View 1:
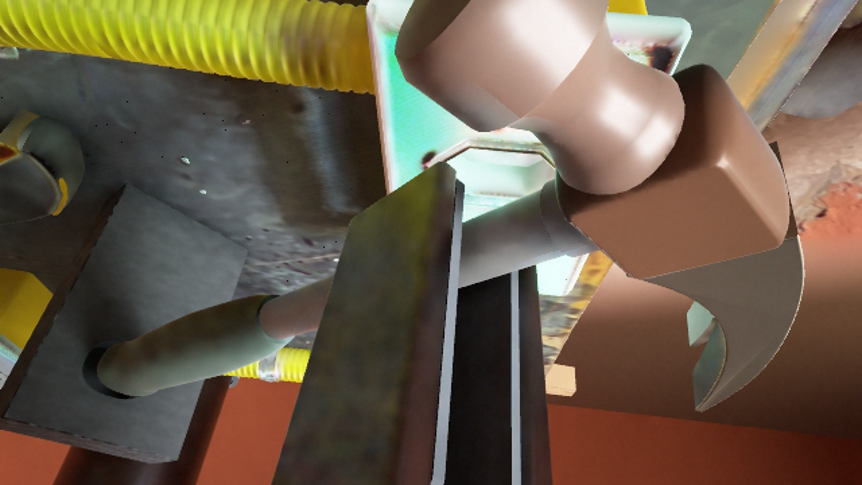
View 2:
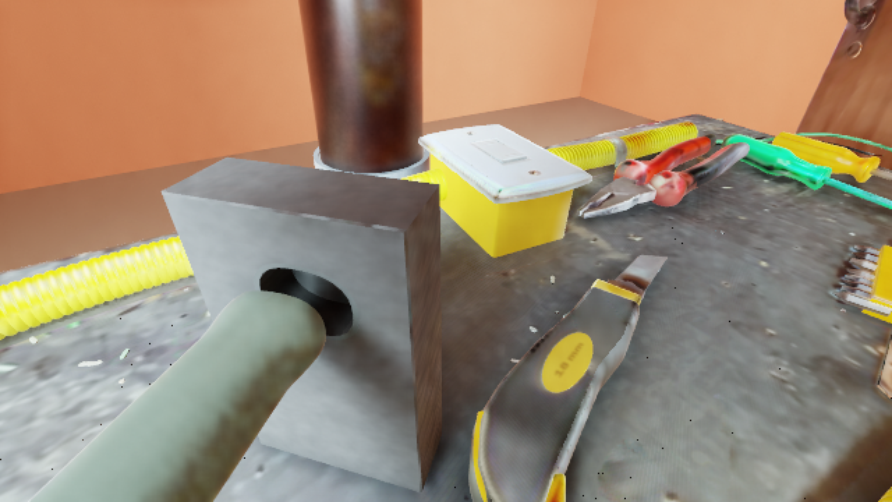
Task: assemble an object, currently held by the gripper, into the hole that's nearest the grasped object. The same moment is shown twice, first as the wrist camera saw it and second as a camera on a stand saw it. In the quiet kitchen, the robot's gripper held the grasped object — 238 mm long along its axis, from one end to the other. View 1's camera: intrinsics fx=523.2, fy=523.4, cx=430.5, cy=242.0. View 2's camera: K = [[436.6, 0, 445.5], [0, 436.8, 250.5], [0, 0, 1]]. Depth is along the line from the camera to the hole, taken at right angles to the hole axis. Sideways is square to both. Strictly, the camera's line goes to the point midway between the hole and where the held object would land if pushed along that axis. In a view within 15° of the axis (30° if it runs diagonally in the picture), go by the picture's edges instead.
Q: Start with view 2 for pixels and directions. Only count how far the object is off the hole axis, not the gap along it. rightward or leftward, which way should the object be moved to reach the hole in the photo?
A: rightward

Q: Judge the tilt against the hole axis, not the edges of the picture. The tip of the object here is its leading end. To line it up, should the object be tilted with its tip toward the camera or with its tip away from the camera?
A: Tilt it 7° with its tip toward the camera.
